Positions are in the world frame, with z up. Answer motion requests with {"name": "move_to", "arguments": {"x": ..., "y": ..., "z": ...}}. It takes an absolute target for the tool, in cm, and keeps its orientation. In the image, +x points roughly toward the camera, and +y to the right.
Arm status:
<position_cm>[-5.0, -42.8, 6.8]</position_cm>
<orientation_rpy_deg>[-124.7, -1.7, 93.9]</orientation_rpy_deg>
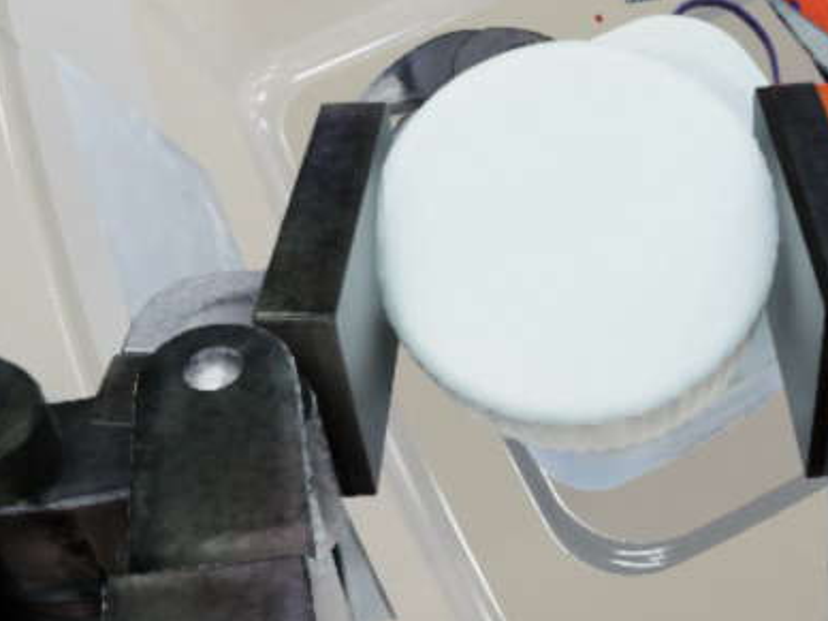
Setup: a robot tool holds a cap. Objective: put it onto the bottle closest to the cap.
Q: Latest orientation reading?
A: [-124.7, -1.7, 93.9]

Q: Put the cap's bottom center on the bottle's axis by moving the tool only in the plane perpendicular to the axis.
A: {"name": "move_to", "arguments": {"x": -7.0, "y": -42.0, "z": 6.8}}

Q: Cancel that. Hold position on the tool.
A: {"name": "move_to", "arguments": {"x": -5.0, "y": -42.8, "z": 6.8}}
